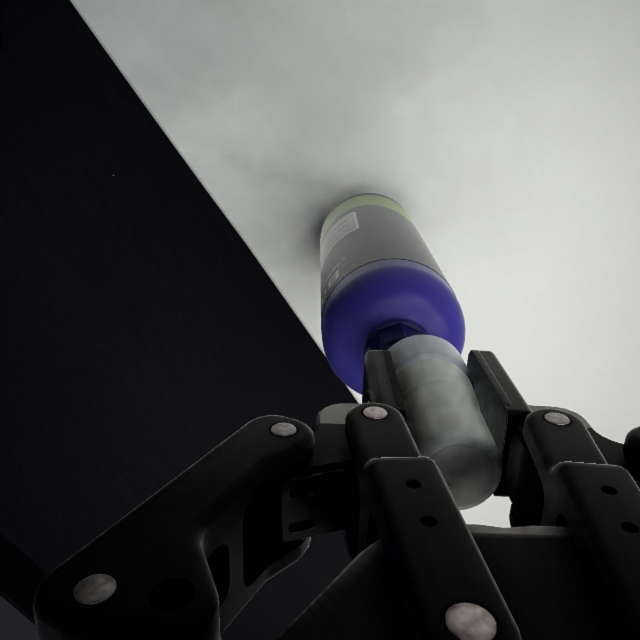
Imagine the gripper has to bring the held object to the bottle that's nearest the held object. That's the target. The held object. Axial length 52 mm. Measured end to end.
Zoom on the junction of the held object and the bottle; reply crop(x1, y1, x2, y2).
crop(240, 310, 520, 590)
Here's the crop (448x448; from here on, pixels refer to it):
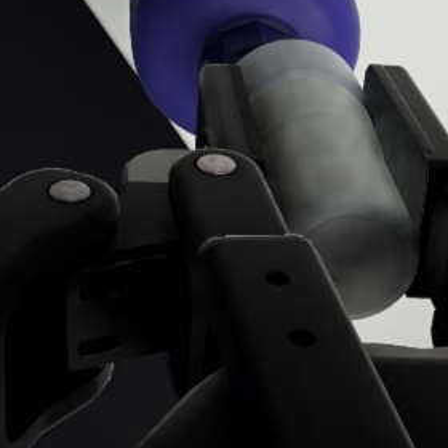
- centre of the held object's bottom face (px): (288, 104)
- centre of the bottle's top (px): (259, 88)
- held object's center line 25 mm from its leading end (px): (313, 170)
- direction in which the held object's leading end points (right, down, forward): [0.00, -0.32, 0.95]
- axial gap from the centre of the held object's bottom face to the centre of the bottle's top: 15 mm
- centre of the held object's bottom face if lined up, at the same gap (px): (269, 127)
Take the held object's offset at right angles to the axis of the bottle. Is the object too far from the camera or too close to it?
Too close to the camera, by 3 mm.
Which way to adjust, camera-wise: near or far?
Far.
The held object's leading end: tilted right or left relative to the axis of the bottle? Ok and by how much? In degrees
1° left
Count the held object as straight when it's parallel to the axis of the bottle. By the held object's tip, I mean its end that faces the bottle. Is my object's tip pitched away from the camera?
Yes.
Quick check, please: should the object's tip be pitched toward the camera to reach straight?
Yes
